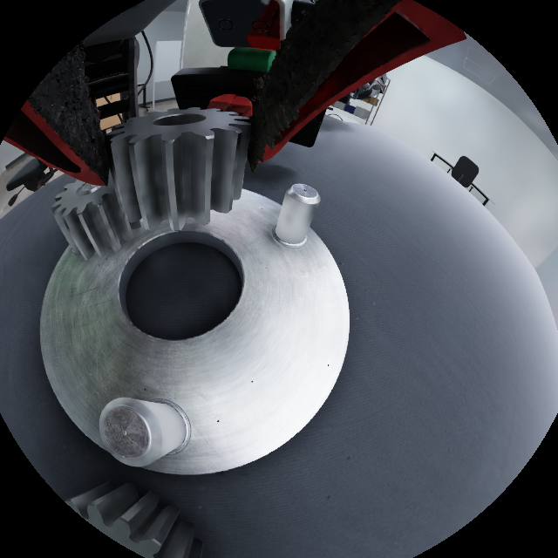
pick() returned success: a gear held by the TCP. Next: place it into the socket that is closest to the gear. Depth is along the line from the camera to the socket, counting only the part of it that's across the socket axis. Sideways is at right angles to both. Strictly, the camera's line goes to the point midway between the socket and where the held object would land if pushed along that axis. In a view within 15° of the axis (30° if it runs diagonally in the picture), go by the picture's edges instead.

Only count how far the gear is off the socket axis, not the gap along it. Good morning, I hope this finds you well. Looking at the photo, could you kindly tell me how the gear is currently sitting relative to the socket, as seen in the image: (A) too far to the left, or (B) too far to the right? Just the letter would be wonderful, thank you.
B

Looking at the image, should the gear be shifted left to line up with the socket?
Yes

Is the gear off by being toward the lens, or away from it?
Away from the lens, 14.7 mm.

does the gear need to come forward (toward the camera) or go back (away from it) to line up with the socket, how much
forward, 14.7 mm
